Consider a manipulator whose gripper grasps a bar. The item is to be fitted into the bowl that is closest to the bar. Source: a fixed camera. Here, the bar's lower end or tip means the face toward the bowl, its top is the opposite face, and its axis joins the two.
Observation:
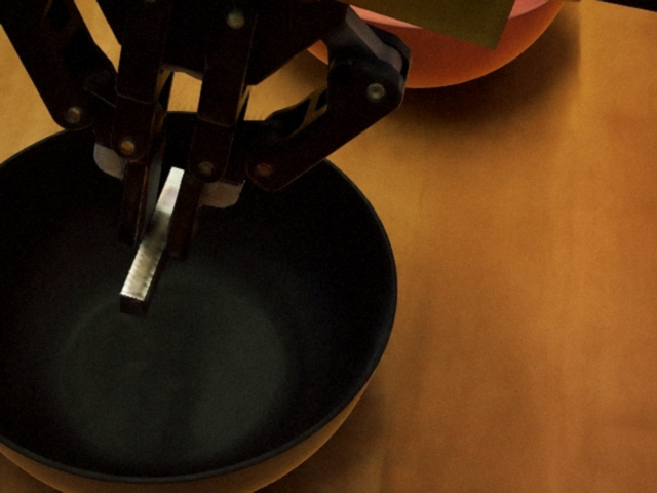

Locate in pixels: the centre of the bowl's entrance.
(163, 272)
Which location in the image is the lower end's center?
(158, 249)
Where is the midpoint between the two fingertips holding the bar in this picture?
(158, 236)
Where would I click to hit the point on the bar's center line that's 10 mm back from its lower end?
(158, 233)
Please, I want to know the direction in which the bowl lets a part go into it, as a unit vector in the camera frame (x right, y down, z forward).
[-0.05, 0.64, 0.77]
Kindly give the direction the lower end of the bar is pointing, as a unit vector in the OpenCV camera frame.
[-0.16, 0.53, 0.84]
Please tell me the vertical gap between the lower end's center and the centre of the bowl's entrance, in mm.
12.9
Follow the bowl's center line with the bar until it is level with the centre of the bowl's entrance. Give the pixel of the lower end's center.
(160, 271)
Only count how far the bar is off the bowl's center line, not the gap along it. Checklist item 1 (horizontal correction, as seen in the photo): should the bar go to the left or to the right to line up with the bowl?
Right
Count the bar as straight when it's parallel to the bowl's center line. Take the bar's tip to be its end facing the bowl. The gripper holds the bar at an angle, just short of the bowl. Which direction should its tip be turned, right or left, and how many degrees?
Right, 4.8 degrees
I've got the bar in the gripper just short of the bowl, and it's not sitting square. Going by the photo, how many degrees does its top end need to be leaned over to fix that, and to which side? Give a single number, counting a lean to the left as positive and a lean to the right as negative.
4.8°
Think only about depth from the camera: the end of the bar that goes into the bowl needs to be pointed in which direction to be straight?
Toward the camera
